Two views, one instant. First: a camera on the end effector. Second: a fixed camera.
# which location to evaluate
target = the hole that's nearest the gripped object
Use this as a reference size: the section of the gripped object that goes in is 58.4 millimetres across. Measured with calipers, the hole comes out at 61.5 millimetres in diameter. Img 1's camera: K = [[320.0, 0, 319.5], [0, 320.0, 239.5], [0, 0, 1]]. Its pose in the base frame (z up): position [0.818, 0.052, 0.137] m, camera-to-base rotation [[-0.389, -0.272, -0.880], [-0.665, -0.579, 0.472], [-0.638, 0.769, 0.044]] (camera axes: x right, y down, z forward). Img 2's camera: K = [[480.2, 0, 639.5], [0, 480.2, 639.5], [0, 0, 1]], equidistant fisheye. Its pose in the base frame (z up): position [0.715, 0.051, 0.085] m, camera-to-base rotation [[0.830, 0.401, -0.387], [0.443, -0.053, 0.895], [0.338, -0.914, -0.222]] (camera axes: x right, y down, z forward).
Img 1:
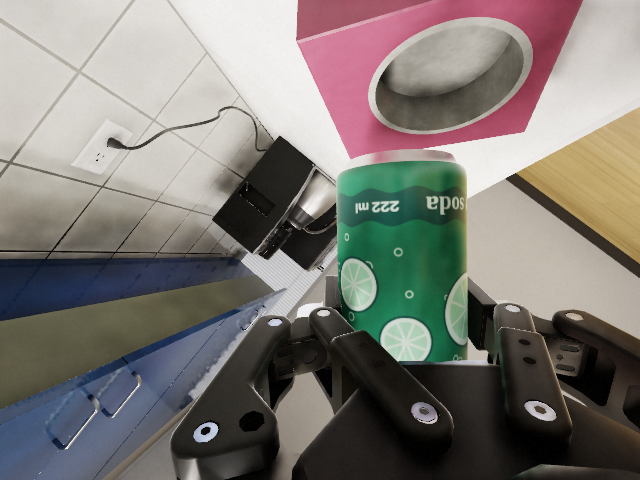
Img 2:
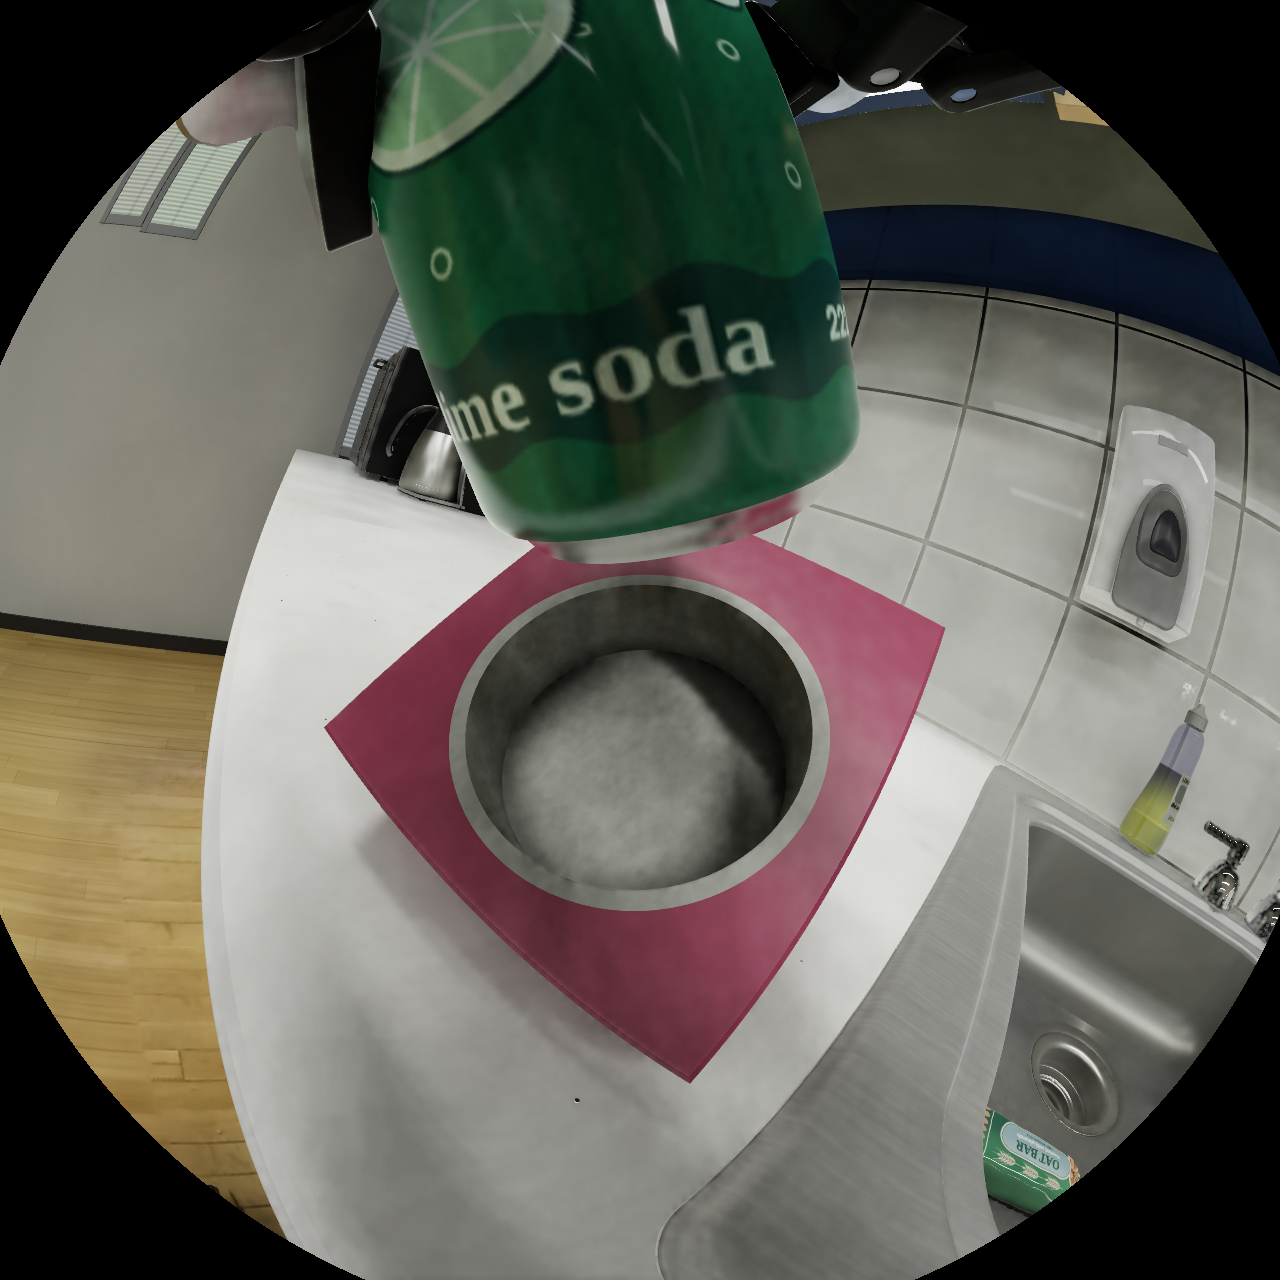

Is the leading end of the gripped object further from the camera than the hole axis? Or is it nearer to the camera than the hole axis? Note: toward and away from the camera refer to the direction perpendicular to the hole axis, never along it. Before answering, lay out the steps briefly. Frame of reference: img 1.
Img 1: leading end at x=398, y=161, hole at x=444, y=88
Img 2: leading end at x=677, y=490, hole at x=635, y=710
Let g be the gap along the axis, d the offset away from img 1's camera, and s the offset to the right in img 1
s ≈ -22.9 mm
In img 1 it looks 25.2 mm out along the axis: 0.77 g + 0.63 d + 0.06 s = 25.2
In img 2 it looks 10.9 mm across the axis (right is positive): -0.73 d - 0.68 s = 10.9
Solving: g = 29.3 mm, d = 6.4 mm
=> Further

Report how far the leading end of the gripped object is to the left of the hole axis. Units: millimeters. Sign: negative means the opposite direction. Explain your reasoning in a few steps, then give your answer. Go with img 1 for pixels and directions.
Leading end at x=398, y=161, hole at x=444, y=88
Gap along the axis ≈ 28.9 mm
Pushed straight in, it lands at x=394, y=109
Its miss has a component of 51.6 px to the left
Scale that way ≈ 2.25 px/mm
Offset = 51.6 / 2.25 = 22.9 mm
=> 22.9

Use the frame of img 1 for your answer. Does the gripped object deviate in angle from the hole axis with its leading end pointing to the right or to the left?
Right

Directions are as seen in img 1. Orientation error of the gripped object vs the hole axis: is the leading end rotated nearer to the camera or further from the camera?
Nearer
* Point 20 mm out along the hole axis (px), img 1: x=448, y=126
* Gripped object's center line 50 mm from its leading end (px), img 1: x=399, y=267
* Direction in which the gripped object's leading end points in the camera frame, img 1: [-0.02, -1.00, -0.03]
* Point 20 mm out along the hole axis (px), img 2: x=626, y=636
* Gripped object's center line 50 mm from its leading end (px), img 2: x=591, y=186
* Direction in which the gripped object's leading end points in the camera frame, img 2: [0.26, 0.78, 0.57]
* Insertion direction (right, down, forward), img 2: [0.06, 0.63, 0.77]
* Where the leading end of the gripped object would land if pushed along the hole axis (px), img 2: x=678, y=612
